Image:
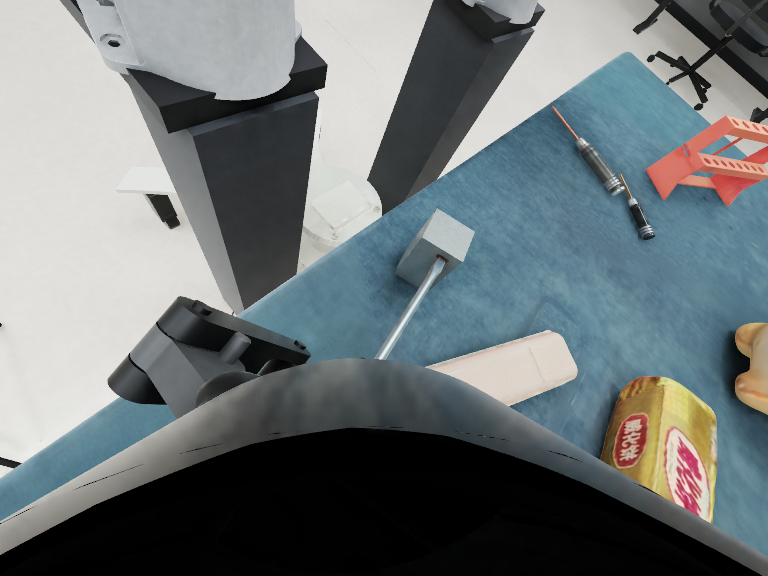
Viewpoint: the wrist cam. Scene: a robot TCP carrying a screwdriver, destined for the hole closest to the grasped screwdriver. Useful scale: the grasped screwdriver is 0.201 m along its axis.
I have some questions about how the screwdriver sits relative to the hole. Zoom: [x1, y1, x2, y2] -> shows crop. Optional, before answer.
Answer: [400, 230, 500, 330]
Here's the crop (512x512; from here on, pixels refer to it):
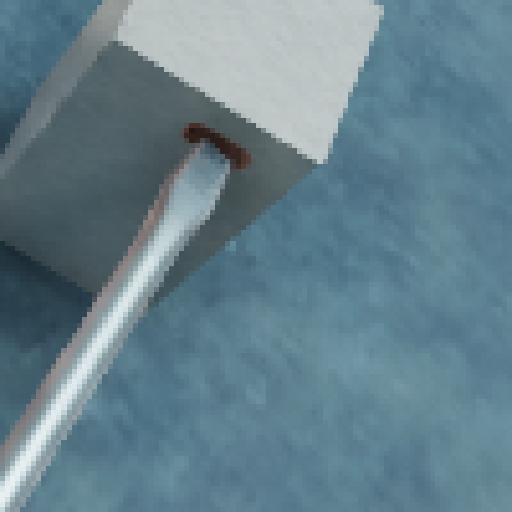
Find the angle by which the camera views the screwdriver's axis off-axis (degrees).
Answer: 45 degrees
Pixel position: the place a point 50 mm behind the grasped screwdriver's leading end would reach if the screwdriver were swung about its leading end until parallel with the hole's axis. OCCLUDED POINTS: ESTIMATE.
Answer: x=94, y=427
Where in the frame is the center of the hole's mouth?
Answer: x=216, y=146
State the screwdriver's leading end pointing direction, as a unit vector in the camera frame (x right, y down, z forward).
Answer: [0.48, -0.66, 0.57]
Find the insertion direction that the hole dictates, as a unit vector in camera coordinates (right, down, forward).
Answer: [0.41, -0.78, 0.48]
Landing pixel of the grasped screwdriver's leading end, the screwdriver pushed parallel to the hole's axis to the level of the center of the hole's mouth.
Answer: x=218, y=148
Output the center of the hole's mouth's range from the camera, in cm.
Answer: 24.1 cm
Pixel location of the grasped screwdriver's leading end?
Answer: x=216, y=151
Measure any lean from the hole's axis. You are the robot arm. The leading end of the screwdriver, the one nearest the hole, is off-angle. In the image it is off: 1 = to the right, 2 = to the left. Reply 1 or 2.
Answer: 1
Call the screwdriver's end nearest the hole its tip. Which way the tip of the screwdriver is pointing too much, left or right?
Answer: It points too much to the right.
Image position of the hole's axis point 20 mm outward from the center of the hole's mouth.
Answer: x=170, y=249
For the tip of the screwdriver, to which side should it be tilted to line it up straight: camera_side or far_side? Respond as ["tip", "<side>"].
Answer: ["tip", "camera_side"]
